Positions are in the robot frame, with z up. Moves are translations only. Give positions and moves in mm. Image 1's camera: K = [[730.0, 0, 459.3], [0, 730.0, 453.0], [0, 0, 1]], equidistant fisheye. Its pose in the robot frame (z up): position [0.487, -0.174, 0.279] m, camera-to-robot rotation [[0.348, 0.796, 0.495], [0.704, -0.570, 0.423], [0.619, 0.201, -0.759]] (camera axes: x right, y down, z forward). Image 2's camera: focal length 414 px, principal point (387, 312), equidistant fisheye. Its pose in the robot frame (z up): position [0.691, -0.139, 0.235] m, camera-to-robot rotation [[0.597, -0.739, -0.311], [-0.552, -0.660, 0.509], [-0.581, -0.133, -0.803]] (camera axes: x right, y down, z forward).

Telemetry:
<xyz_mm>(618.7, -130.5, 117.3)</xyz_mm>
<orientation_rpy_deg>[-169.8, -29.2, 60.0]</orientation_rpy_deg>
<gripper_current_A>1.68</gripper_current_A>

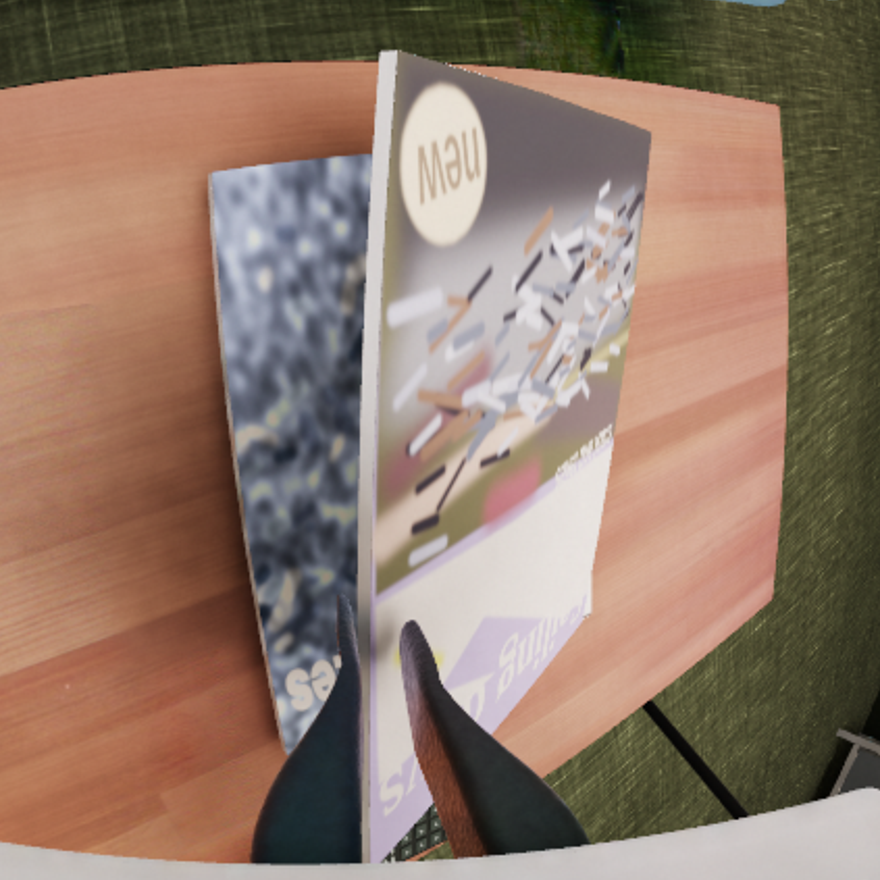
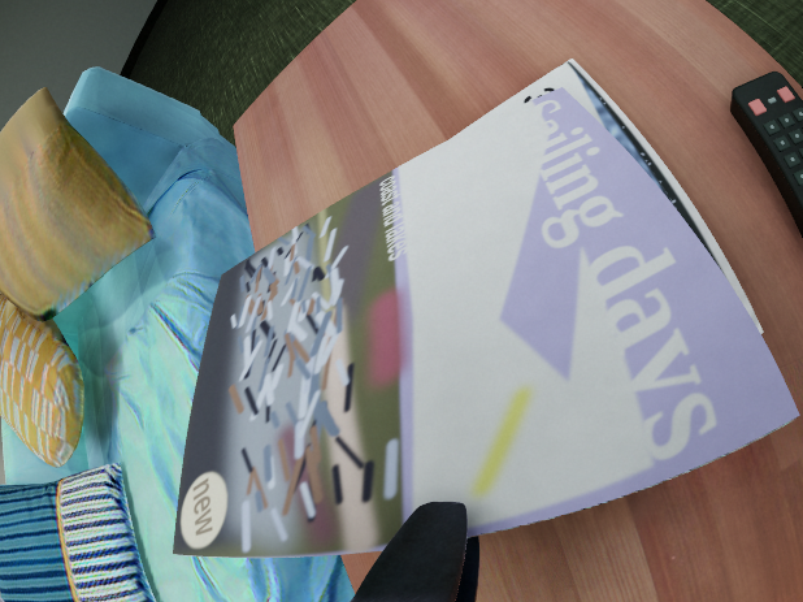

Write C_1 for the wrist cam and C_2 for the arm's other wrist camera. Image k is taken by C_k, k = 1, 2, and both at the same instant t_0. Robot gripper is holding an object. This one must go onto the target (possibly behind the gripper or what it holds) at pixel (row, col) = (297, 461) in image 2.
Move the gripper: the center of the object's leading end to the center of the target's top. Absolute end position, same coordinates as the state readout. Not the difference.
(635.3, -118.1, 41.0)
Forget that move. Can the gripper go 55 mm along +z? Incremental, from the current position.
(0.0, 0.0, 55.0)
